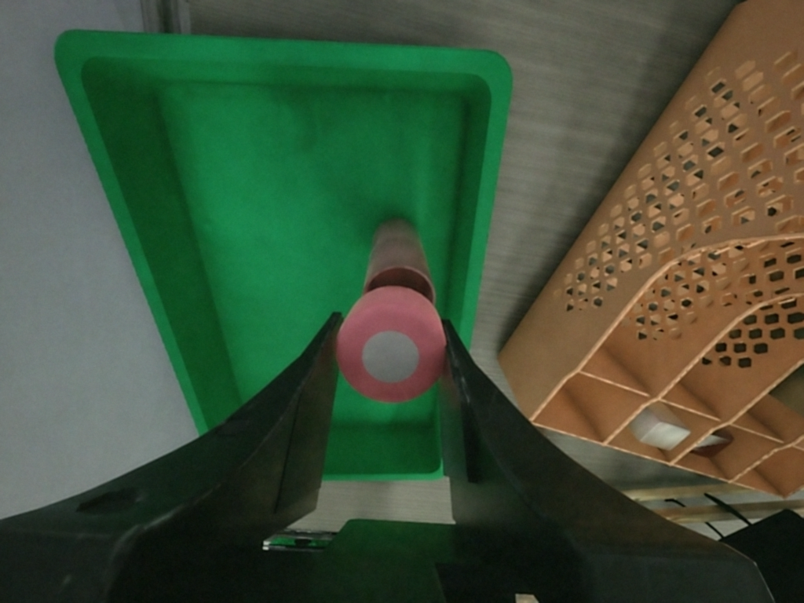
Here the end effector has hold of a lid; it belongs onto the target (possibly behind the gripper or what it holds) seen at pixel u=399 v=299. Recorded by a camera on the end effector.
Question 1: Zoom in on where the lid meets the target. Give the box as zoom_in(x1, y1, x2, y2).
zoom_in(280, 230, 460, 410)
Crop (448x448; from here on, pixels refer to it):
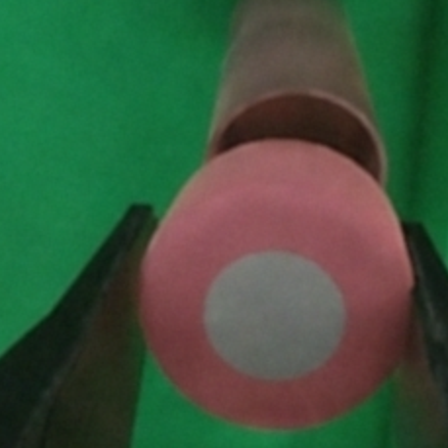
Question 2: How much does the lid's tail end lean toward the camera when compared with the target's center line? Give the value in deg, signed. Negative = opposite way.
+11
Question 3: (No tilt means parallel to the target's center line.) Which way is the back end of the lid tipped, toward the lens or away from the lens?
Toward the lens
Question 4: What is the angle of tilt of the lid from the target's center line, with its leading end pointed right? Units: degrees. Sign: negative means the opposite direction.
+3
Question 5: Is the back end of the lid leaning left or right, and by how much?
Left, 3°
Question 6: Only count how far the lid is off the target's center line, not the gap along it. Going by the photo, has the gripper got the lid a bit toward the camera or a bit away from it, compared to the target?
A bit toward the camera, 0.8 mm.
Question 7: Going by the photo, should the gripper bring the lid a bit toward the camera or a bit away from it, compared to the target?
A bit away from the camera, 0.8 mm.
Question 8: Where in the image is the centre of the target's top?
(295, 173)
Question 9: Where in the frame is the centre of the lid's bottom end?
(282, 256)
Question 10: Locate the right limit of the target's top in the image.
(388, 171)
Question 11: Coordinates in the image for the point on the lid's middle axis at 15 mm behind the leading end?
(278, 290)
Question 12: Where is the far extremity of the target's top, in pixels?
(297, 251)
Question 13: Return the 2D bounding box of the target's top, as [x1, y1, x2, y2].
[203, 87, 387, 251]
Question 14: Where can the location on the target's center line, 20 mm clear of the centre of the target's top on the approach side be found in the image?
(297, 219)
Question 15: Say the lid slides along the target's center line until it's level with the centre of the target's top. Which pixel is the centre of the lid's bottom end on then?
(281, 171)
